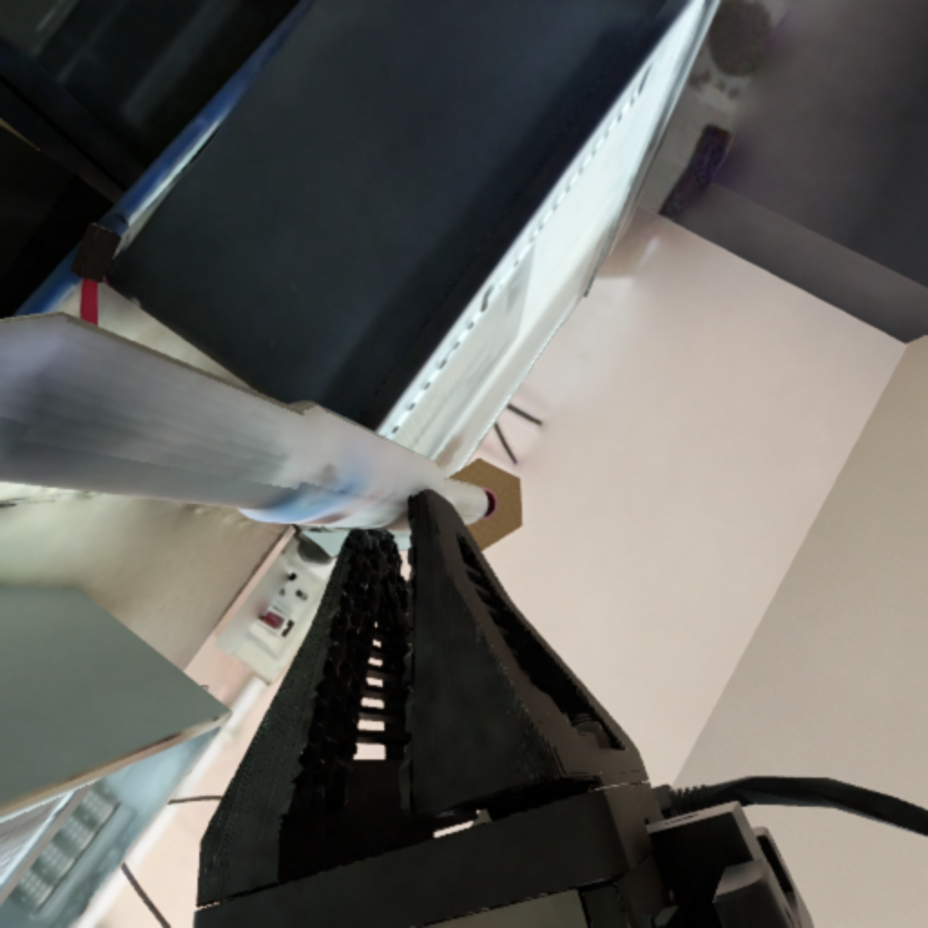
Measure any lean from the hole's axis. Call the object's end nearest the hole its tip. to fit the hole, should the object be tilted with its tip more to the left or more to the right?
left
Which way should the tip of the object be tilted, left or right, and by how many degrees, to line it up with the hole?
Left, 14 degrees
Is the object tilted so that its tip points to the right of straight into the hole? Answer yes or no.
yes
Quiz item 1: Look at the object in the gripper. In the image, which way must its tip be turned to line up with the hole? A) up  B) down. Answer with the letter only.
A
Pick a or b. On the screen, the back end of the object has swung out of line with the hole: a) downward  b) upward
b
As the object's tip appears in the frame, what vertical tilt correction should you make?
Tip tilted up
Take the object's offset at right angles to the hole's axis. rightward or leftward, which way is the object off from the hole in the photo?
rightward
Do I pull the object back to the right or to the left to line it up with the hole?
left
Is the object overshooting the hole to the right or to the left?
right
